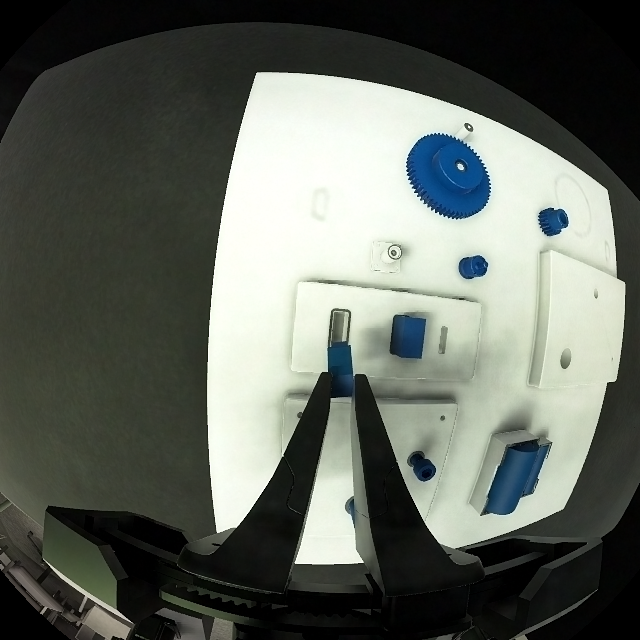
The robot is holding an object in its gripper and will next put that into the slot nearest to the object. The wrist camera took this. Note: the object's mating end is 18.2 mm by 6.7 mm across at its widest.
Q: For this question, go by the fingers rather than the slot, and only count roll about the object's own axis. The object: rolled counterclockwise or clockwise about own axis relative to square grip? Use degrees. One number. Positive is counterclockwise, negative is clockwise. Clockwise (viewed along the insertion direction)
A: 10
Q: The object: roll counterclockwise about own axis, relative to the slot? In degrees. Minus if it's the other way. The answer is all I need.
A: 12
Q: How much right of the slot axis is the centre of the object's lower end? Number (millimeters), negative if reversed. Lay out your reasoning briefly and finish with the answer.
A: Leading end at [341, 360], slot at [339, 330]
Gap along the axis ≈ 24.8 mm
Pushed straight in, it lands at [335, 351]
Its miss has a component of 4.1 px left
Scale that way ≈ 1.81 px/mm
Offset = 4.1 / 1.81 = 2.3 mm
So: -2.3
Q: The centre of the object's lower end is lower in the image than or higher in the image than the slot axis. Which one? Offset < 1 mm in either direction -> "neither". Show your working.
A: Leading end at [341, 360], slot at [339, 330]
Gap along the axis ≈ 24.8 mm
Pushed straight in, it lands at [335, 351]
Its miss has a component of 21.4 px down in the image
Scale that way ≈ 1.81 px/mm
Offset = 21.4 / 1.81 = 11.8 mm
So: lower
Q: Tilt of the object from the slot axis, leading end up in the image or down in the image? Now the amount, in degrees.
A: up, 12°
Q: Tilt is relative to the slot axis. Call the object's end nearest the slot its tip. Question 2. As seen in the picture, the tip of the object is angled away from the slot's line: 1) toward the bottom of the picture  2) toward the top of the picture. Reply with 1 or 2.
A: 2
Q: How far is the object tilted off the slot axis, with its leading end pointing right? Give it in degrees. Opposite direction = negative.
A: 7
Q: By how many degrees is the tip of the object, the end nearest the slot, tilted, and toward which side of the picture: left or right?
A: 7° to the right
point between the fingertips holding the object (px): [340, 377]
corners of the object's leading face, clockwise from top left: [332, 342], [346, 340], [350, 376], [336, 378]
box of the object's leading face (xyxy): [332, 340, 350, 378]
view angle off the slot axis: 9°
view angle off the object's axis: 23°
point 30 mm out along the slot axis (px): [348, 335]
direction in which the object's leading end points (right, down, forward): [0.07, -0.25, 0.96]
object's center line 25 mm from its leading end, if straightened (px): [350, 372]
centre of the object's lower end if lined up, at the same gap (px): [346, 334]
